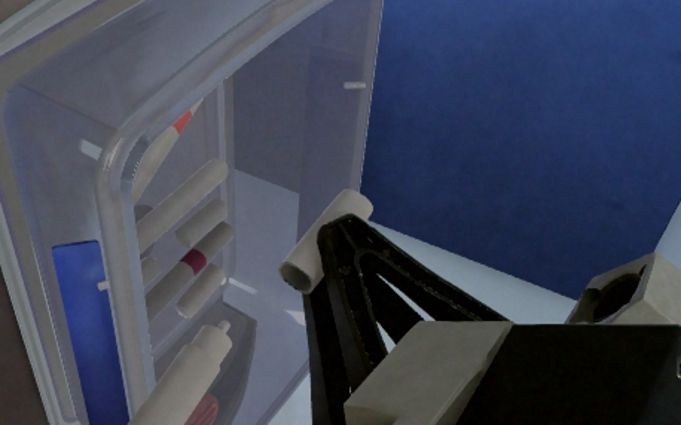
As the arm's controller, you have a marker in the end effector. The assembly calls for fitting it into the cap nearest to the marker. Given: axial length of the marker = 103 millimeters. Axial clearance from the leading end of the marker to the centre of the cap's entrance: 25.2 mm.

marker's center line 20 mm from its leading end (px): x=193, y=371
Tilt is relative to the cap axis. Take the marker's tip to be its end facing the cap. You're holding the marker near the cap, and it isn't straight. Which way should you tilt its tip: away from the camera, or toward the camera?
toward
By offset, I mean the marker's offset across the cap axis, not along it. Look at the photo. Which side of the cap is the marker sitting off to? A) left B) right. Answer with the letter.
A
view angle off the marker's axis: 62°
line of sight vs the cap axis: 60°
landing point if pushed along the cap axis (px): x=273, y=265
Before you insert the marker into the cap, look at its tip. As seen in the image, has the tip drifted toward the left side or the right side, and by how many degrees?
The left side, 4 degrees
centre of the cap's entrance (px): x=295, y=277
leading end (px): x=227, y=321
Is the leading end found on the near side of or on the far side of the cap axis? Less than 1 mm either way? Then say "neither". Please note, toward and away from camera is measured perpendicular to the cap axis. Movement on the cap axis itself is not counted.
far side
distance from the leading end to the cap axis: 8.1 mm
